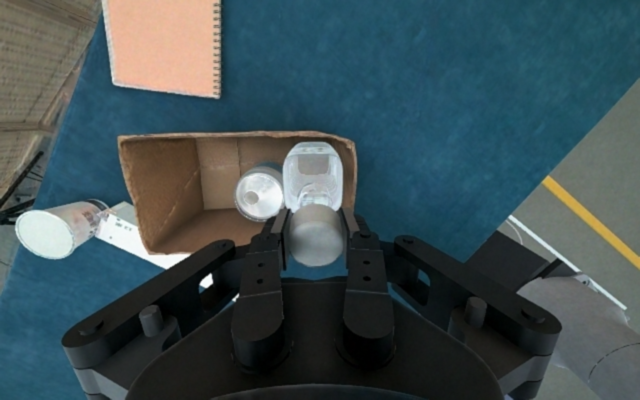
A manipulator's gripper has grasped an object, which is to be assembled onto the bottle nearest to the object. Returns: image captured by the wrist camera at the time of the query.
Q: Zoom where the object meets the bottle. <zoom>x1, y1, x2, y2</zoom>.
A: <zoom>260, 170, 360, 270</zoom>
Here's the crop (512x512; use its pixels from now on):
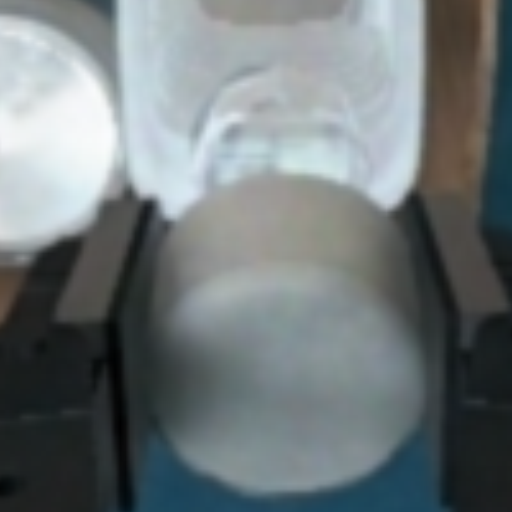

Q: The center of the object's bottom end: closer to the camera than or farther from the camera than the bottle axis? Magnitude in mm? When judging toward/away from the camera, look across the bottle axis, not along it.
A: Farther, 2.4 mm

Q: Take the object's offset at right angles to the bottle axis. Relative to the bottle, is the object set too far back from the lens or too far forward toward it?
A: Too far back from the lens, 2.4 mm.

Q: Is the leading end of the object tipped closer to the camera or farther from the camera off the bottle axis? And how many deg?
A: Closer, 9°

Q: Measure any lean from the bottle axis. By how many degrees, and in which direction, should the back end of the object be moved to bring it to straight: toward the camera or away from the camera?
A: 9°, toward the camera

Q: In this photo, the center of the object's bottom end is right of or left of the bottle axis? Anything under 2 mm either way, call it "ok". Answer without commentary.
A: ok

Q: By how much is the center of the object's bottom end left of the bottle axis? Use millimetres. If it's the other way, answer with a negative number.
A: 0.0

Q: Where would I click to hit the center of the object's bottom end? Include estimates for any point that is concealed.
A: (285, 286)

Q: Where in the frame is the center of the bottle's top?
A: (283, 181)

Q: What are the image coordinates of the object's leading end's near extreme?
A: (282, 170)

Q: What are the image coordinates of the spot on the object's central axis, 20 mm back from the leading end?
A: (285, 389)

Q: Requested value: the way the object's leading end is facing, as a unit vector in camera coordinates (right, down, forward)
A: [-0.01, -0.46, 0.89]

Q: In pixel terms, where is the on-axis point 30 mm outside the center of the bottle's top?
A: (284, 262)

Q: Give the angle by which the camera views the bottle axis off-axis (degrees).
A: 19°

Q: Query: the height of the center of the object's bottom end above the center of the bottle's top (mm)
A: 31.9 mm

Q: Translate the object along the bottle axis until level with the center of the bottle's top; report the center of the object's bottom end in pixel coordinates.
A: (283, 197)

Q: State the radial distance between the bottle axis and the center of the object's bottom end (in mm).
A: 2.4 mm
